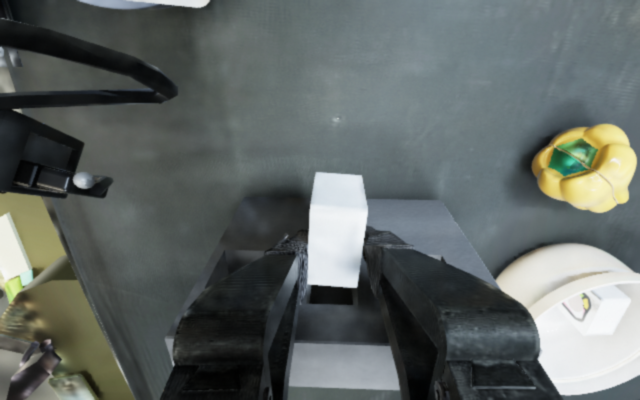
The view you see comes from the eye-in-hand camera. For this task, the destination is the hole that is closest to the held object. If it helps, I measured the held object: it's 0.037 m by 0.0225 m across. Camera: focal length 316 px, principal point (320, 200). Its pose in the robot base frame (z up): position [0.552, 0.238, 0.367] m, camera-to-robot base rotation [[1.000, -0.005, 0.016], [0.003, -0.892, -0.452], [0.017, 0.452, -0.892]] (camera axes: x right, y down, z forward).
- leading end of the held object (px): (332, 261)
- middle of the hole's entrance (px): (332, 275)
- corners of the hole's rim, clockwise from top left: (310, 251), (353, 252), (358, 305), (305, 303)
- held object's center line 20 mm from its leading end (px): (335, 226)
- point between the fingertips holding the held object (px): (336, 235)
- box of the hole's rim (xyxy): [305, 251, 358, 305]
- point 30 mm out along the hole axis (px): (333, 223)
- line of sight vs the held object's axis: 52°
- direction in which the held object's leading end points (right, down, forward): [-0.06, 0.89, 0.45]
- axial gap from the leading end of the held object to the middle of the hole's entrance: 8.6 mm
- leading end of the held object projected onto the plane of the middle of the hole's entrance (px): (331, 275)
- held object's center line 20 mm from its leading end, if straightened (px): (333, 226)
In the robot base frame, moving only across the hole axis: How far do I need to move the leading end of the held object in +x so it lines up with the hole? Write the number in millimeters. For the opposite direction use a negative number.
0.1
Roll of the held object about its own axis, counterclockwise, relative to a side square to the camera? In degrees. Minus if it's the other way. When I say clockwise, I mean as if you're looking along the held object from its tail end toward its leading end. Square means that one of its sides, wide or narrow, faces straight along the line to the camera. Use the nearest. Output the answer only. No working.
2
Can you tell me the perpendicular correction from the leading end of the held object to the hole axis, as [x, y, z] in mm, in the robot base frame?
[0.1, 0.0, 0.0]
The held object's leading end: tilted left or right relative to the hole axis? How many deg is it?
3° left
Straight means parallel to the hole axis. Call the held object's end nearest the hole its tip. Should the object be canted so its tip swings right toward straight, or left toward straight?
Right
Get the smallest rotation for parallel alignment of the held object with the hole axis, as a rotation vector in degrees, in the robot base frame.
[0, 0, 3]
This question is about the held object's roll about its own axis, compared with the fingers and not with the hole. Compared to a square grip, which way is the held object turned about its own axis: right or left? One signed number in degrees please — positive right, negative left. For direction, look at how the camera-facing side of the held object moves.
-3
